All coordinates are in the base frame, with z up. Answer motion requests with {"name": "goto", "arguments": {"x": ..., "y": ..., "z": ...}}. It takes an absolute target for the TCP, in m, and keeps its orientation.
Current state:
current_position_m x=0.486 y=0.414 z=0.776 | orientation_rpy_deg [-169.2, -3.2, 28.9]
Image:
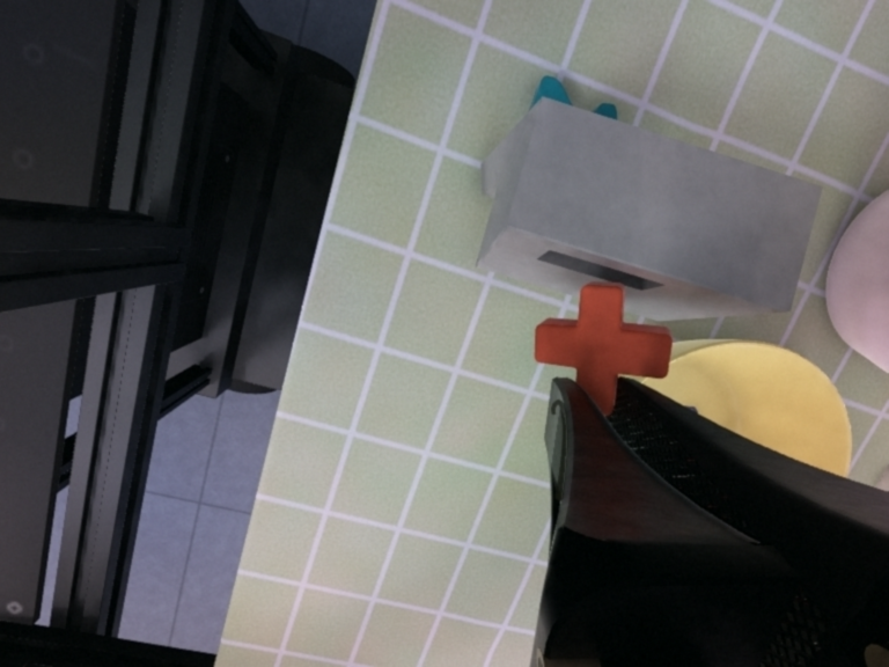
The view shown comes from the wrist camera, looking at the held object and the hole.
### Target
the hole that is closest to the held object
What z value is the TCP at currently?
0.776
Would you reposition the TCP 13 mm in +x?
{"name": "goto", "arguments": {"x": 0.499, "y": 0.414, "z": 0.776}}
